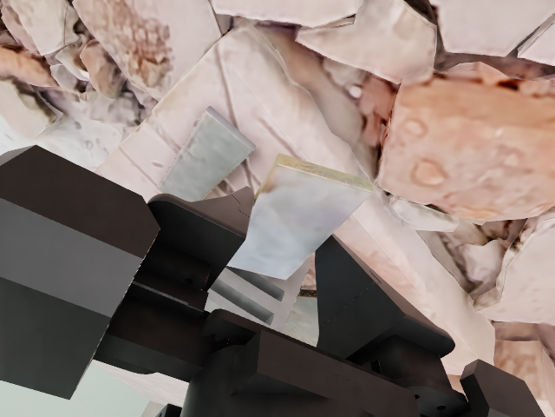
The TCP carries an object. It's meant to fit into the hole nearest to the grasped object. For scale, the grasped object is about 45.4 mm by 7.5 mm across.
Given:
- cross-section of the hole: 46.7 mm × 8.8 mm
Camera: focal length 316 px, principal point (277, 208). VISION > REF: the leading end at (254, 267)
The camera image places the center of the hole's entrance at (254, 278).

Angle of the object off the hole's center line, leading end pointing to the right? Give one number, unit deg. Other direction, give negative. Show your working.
Leading end at (254, 267)
50 mm back along its center line: (282, 230)
If it were straight, that would be at (284, 228)
The difference has a component of 1.9 px to the left
At about 1.77 px/mm, that's 1.9 / 1.77 = 1.1 mm
Its tail end leans asin(1.1 / 50) = 1° that way, so its leading end points to the right
Answer: 1

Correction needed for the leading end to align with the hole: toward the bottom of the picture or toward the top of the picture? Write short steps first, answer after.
Leading end at (254, 267), hole at (254, 278)
Gap along the axis ≈ 11.9 mm
Pushed straight in, it lands at (248, 275)
Its miss has a component of 3.0 px toward the top of the picture
Scale that way ≈ 1.37 px/mm
Offset = 3.0 / 1.37 = 2.2 mm
Answer: down

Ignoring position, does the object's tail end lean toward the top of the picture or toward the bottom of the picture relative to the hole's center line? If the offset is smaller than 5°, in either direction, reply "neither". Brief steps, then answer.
Leading end at (254, 267)
50 mm back along its center line: (282, 230)
If it were straight, that would be at (284, 228)
The difference has a component of 2.1 px toward the bottom of the picture
At about 1.58 px/mm, that's 2.1 / 1.58 = 1.3 mm
Its tail end leans asin(1.3 / 50) = 1° that way, so its leading end points toward the top of the picture
Answer: neither

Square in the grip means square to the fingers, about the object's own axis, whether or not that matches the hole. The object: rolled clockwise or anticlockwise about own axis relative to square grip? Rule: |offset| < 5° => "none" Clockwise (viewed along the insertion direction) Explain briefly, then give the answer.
Across its leading end, its midline runs from (220, 259) to (286, 275)
Square in the fingers, that would run from (221, 255) to (285, 279)
So it's rolled about 8° anticlockwise
Answer: anticlockwise

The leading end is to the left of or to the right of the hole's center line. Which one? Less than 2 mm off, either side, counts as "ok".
left

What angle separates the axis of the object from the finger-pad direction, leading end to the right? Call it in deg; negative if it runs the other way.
9

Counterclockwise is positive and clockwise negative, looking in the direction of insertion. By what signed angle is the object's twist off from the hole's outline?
+20°
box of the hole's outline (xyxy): [221, 255, 285, 302]
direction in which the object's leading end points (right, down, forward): [-0.35, 0.54, 0.77]
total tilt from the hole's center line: 2°
